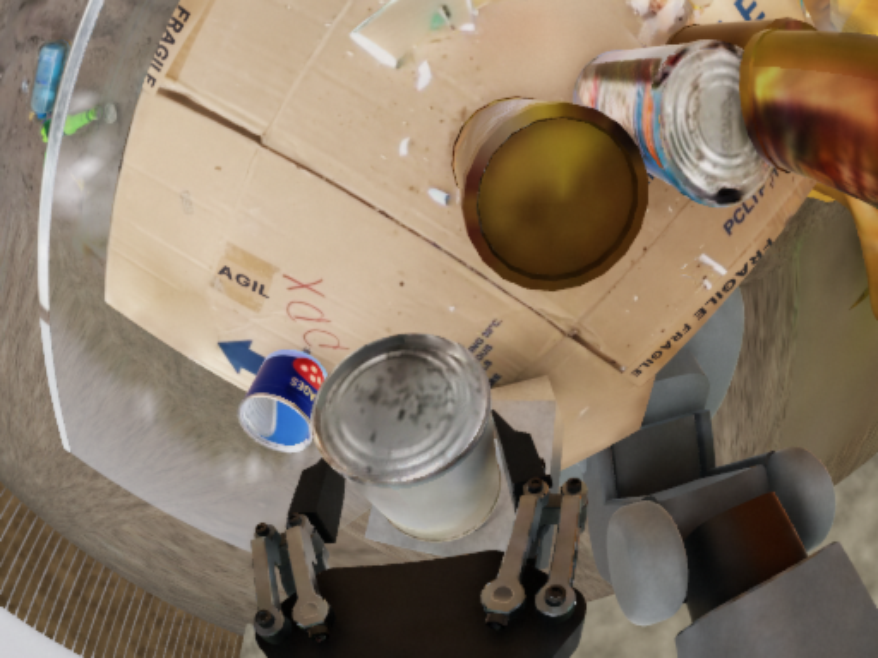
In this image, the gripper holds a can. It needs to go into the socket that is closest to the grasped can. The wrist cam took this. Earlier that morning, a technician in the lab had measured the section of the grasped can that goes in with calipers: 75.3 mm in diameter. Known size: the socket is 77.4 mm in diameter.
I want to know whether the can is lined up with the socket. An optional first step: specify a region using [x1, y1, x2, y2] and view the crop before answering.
[200, 280, 560, 640]
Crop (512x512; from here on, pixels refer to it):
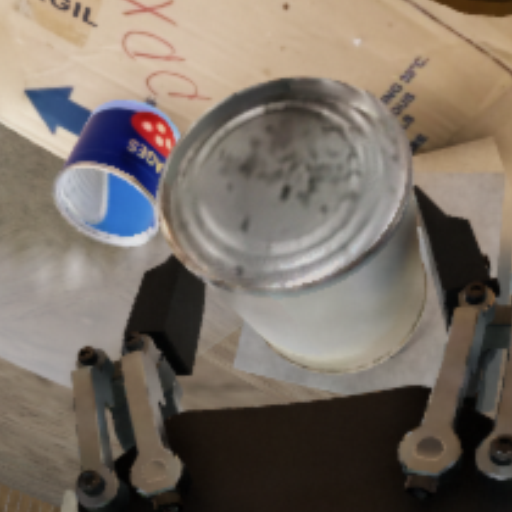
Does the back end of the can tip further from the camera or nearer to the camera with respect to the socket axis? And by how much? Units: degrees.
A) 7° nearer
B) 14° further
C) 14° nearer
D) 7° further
A
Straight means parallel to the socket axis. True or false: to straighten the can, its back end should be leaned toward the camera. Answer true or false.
false
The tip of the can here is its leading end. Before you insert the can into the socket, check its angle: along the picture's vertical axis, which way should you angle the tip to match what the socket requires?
Up
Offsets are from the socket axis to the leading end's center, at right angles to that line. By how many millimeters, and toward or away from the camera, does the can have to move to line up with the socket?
4 mm away from the camera.
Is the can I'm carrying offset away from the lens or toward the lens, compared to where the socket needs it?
It's offset toward the lens.
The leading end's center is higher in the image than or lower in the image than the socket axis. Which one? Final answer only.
lower
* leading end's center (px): [338, 291]
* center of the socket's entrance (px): [364, 286]
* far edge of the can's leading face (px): [270, 250]
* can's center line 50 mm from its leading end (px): [315, 241]
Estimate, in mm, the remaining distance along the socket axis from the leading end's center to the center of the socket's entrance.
Can't tell exactly from this far: probably 22 to 50 mm. A closer look would help.
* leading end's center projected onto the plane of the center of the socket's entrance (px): [362, 303]
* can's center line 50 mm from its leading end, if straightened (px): [283, 262]
